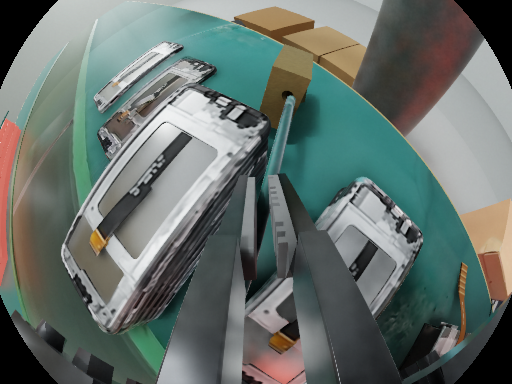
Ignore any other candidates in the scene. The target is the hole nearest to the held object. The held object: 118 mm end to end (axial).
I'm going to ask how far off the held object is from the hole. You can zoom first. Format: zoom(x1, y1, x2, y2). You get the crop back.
zoom(230, 50, 330, 150)
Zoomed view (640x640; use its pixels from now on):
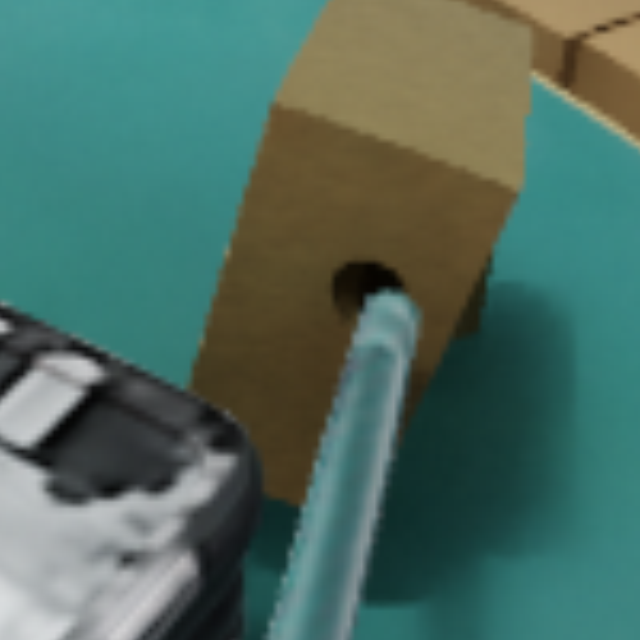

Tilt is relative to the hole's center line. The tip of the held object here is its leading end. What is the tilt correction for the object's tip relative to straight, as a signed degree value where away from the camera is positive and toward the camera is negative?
+6°

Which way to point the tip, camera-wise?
Away from the camera.

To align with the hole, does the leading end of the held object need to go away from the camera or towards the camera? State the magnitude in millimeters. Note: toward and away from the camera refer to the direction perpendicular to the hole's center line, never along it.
Away, 1.7 mm

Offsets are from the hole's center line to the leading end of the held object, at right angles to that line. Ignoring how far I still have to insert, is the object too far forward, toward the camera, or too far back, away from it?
It's too far forward.

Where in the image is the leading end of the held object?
[393, 313]

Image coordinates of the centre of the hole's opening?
[369, 298]

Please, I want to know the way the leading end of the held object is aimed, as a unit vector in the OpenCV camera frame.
[0.26, -0.89, 0.37]

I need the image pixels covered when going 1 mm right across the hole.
10.1

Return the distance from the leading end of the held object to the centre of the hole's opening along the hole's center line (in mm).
4.3 mm

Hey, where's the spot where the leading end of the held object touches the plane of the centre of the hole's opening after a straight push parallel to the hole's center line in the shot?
[399, 291]
